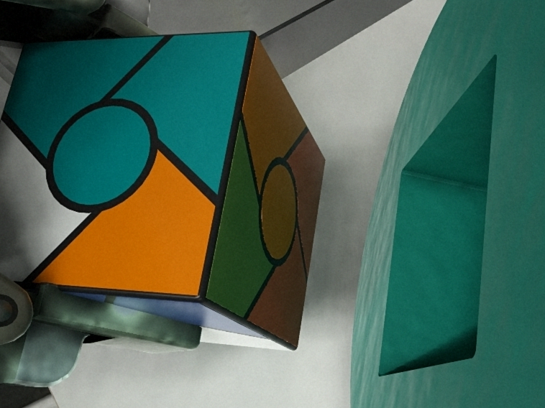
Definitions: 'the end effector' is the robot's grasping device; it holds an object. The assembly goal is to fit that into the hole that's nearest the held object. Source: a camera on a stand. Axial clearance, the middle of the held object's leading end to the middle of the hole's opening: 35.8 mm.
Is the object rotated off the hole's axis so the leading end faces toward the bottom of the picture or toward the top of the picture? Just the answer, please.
up

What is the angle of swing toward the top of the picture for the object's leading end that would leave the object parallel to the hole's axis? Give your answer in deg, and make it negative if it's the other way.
-9

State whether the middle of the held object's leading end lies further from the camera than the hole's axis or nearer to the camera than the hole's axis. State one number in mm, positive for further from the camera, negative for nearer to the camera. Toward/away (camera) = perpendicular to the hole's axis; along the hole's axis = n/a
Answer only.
3.8

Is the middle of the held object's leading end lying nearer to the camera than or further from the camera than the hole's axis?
further

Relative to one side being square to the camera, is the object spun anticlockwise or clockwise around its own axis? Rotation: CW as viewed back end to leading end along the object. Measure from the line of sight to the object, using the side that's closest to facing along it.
anticlockwise

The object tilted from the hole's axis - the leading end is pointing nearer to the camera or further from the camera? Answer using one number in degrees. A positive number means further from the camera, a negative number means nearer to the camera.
-24

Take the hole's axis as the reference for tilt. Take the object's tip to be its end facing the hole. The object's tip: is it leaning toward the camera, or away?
toward

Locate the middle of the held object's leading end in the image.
[279, 212]

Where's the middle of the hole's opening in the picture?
[428, 239]

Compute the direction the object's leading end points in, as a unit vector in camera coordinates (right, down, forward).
[0.96, 0.06, -0.26]

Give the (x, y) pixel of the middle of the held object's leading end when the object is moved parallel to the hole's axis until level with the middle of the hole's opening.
[423, 240]
